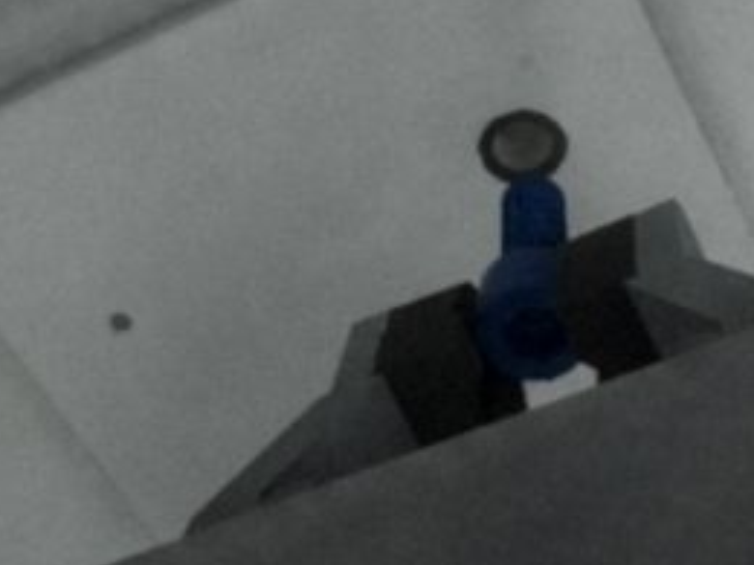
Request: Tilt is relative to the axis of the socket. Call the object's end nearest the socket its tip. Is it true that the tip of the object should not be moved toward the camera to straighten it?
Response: No
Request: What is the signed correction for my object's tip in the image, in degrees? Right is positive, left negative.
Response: -4°
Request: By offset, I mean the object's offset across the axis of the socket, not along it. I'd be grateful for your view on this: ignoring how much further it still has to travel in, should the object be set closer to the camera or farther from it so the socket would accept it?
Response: farther
